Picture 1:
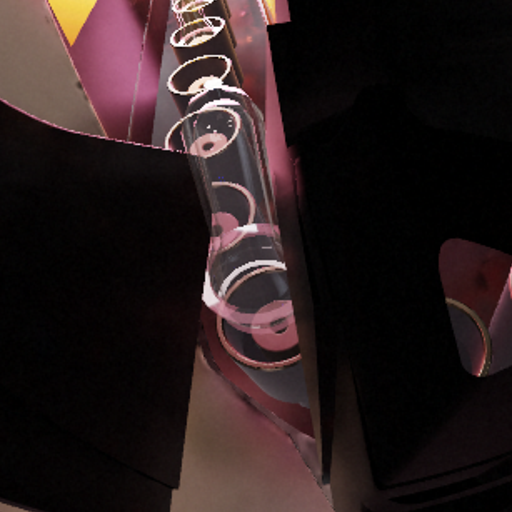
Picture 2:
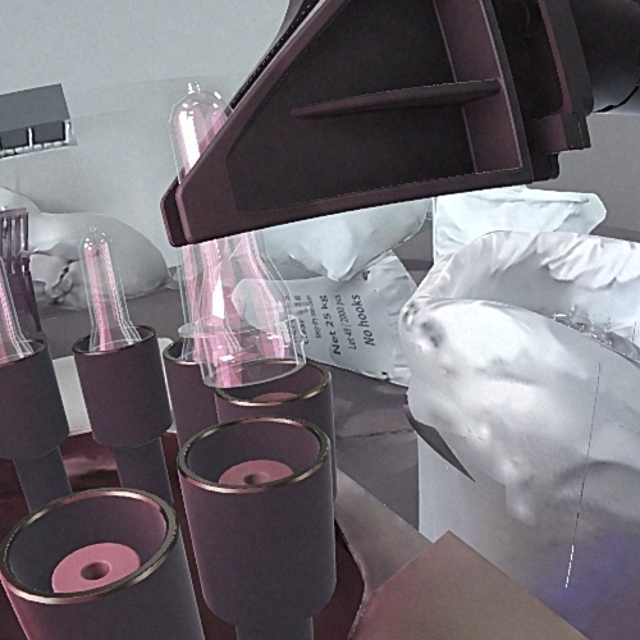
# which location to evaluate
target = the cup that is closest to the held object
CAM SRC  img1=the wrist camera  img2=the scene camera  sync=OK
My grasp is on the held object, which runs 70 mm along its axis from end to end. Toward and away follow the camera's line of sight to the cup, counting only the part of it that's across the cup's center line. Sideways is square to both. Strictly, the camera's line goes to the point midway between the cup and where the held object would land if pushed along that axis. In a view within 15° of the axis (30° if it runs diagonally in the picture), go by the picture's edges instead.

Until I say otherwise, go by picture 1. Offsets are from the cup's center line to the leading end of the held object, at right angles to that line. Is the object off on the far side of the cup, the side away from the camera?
No
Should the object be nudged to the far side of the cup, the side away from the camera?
Yes
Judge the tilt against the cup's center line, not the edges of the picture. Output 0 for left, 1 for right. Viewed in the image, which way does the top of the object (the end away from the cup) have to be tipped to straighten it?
0
